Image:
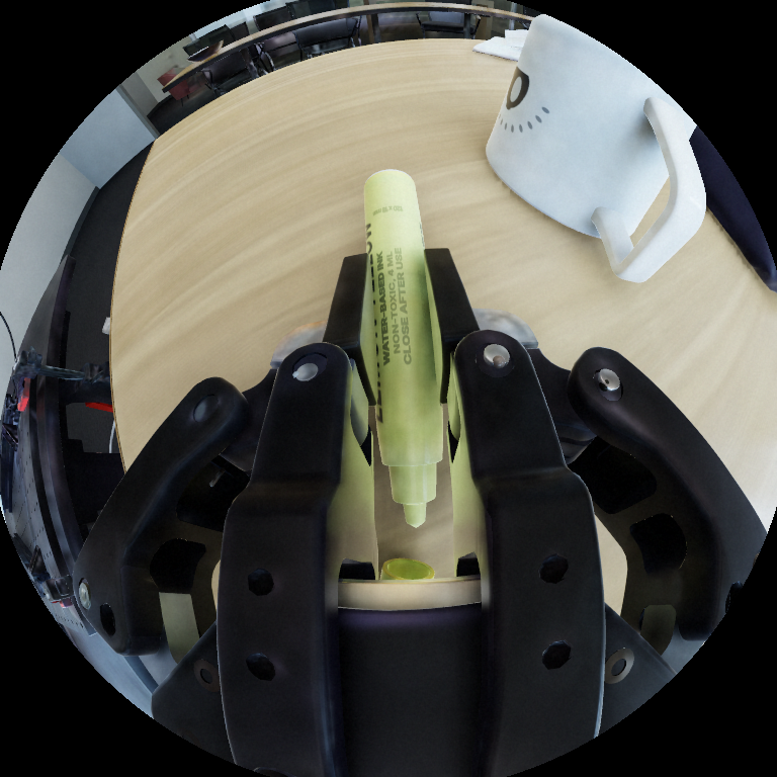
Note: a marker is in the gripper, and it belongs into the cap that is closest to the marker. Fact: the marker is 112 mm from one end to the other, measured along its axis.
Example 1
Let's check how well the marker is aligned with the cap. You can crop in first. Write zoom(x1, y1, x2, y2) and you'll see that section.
zoom(310, 430, 530, 650)
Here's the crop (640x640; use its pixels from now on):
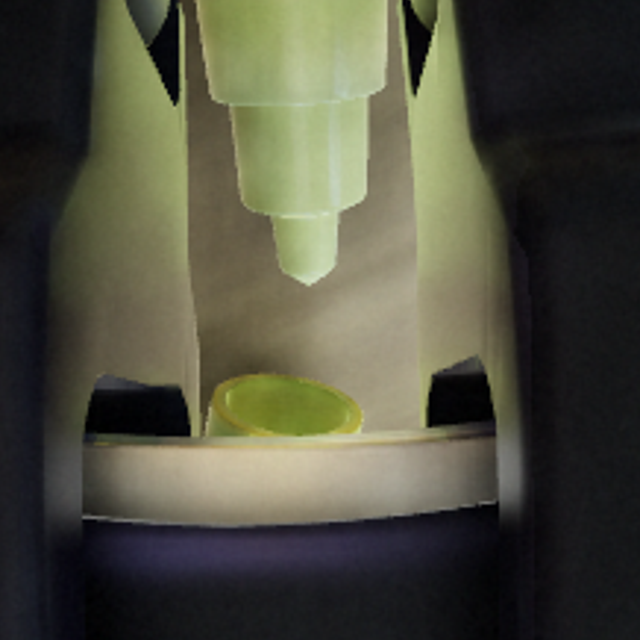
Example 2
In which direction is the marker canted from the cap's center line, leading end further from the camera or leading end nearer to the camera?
further
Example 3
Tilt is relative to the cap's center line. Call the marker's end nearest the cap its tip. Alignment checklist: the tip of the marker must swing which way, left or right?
left
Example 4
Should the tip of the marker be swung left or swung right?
It should be swung left.
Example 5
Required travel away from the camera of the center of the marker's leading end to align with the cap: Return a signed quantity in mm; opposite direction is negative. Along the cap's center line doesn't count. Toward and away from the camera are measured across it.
3.3
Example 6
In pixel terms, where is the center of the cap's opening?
[288, 405]
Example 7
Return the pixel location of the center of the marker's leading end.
[308, 285]
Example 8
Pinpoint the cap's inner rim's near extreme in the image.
[282, 433]
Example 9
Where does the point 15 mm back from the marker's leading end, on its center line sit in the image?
[300, 135]
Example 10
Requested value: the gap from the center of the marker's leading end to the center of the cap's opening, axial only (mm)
15.0
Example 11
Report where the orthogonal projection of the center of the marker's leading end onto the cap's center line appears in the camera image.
[312, 275]
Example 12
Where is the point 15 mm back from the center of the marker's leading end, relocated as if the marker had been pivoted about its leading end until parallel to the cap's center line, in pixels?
[333, 134]
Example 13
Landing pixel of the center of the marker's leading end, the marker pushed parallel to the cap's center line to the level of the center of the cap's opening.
[283, 419]
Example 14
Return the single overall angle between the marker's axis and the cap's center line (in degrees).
12
